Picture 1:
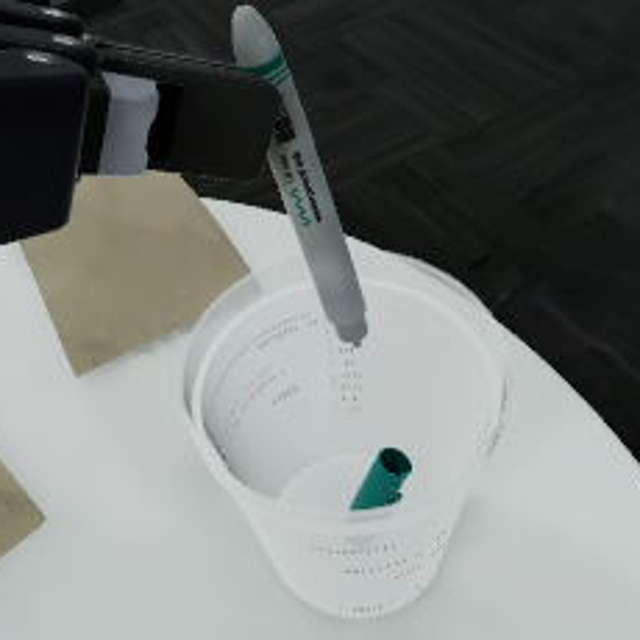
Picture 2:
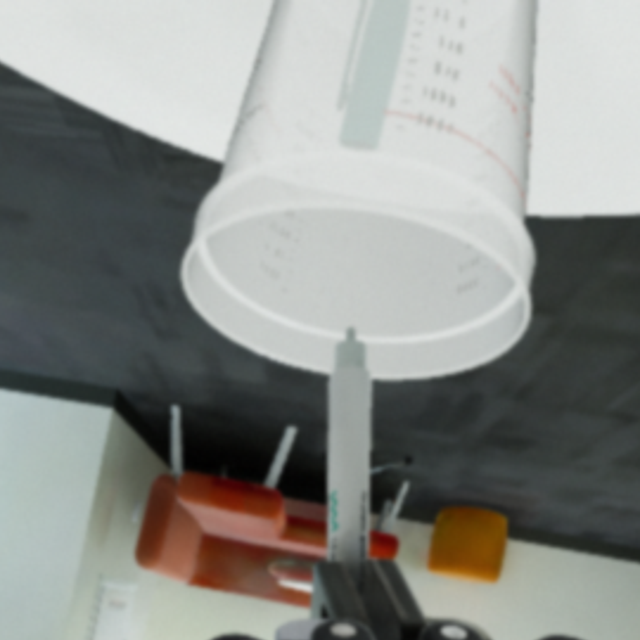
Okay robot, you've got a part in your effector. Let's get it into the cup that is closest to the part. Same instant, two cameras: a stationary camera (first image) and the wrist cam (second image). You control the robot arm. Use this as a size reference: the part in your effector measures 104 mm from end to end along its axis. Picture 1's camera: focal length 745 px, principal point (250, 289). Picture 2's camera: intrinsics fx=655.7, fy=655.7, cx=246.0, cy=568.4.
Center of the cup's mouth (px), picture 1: (339, 361)
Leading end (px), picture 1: (358, 346)
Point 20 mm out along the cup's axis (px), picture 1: (335, 316)
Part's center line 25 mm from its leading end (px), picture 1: (337, 285)
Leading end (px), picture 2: (350, 327)
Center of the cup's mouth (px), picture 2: (348, 313)
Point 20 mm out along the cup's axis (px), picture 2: (335, 382)
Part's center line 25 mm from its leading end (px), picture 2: (349, 407)
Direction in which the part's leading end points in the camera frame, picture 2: [0.04, -0.98, 0.20]
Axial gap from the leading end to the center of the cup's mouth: 0.5 mm
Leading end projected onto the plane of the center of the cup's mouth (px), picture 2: (351, 325)
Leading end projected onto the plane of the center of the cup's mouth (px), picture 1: (358, 347)

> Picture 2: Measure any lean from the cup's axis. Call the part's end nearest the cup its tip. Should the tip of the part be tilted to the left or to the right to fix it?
The tip should be tilted to the right.

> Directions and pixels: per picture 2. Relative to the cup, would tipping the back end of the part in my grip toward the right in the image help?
No

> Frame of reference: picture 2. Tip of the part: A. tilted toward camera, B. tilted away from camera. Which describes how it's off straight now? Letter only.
B

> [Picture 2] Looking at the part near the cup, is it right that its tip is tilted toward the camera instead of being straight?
No

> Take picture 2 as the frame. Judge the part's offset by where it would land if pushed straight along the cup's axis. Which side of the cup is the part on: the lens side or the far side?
the far side

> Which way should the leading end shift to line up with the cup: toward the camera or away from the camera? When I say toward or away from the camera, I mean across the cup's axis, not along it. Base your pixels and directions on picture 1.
Toward

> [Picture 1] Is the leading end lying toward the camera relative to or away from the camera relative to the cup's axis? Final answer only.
Away
